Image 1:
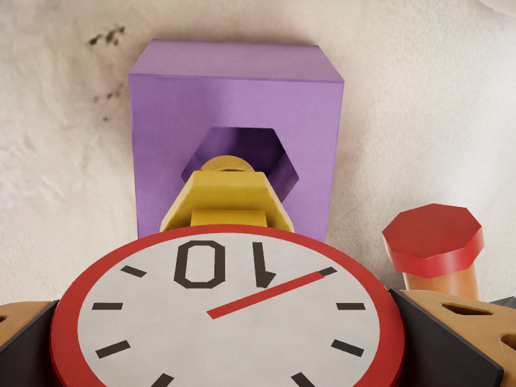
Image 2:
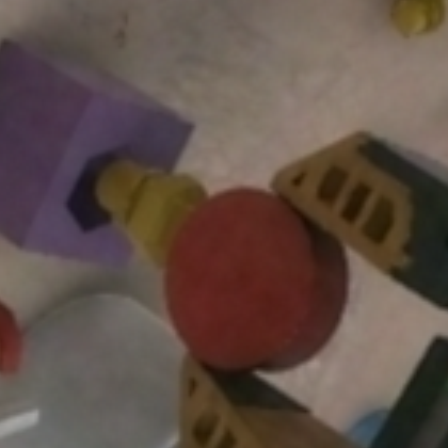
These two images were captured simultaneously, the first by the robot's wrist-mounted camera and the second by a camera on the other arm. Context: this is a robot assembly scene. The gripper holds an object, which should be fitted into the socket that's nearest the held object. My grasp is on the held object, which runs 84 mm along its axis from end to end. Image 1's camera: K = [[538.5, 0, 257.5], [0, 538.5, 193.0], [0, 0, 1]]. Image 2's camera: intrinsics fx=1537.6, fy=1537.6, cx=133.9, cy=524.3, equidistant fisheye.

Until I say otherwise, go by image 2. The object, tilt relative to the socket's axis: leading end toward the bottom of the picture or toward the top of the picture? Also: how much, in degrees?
1° up

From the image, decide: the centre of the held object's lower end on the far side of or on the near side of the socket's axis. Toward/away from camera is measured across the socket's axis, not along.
Near side

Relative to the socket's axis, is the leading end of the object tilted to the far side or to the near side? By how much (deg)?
1° to the near side

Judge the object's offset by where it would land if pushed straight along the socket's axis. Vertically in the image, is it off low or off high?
High

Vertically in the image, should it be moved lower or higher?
Lower
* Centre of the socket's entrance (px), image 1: (240, 177)
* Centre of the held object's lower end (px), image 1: (226, 180)
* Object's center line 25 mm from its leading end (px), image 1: (227, 231)
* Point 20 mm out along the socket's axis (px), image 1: (241, 215)
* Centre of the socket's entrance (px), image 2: (105, 188)
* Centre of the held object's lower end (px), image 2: (113, 181)
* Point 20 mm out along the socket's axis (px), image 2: (150, 219)
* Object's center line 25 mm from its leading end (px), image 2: (170, 220)
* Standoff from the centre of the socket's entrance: 2 mm
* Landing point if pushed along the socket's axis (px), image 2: (109, 178)
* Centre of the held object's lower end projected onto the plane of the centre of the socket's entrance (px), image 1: (226, 177)

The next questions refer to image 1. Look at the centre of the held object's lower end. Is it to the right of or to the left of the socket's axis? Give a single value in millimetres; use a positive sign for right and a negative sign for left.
-3

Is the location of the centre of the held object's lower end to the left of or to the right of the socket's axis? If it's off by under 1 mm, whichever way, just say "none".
Left
